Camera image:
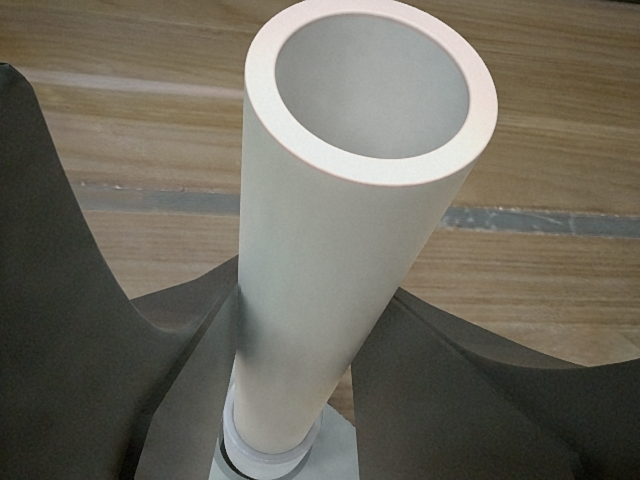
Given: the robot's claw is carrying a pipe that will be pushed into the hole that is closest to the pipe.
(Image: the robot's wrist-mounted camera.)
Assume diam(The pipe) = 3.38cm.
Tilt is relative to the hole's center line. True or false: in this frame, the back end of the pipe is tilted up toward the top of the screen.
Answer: False
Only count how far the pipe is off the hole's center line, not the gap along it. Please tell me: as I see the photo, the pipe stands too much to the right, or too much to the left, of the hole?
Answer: Too much to the right
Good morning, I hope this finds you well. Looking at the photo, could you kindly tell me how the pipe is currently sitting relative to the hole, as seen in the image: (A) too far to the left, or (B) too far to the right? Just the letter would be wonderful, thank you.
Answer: B
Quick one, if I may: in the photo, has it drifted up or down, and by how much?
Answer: Down, 0.8 mm
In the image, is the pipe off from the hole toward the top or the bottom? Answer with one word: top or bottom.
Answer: bottom
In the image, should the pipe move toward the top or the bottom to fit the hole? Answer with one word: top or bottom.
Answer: top
